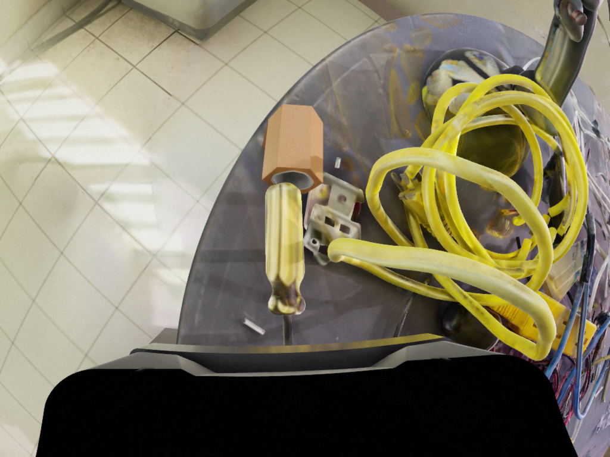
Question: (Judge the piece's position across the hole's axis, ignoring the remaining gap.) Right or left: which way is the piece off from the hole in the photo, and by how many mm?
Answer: Left, 4.7 mm
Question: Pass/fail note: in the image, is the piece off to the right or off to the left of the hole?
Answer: Off to the left
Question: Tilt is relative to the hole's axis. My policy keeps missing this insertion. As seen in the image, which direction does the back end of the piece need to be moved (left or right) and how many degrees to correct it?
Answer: Left, 4 degrees
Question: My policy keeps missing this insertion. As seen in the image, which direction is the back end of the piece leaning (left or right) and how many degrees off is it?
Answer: Right, 4 degrees
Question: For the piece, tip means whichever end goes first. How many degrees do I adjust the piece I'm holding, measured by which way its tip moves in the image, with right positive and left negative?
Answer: 4°
